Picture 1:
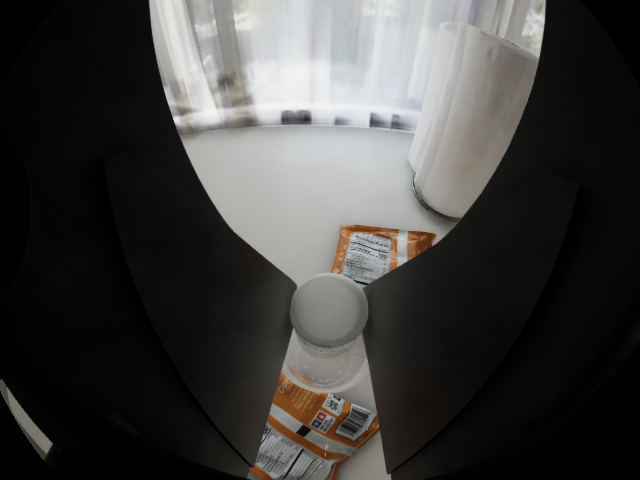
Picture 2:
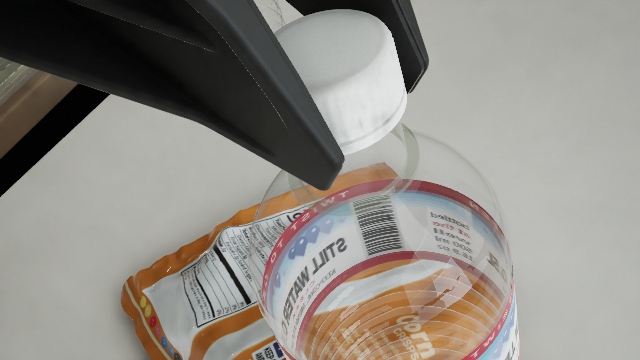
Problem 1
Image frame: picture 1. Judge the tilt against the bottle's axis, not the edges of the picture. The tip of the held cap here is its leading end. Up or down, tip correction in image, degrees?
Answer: Down 1.6°
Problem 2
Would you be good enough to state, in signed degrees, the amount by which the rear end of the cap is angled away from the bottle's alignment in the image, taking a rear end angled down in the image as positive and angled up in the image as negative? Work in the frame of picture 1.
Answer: +1.6°
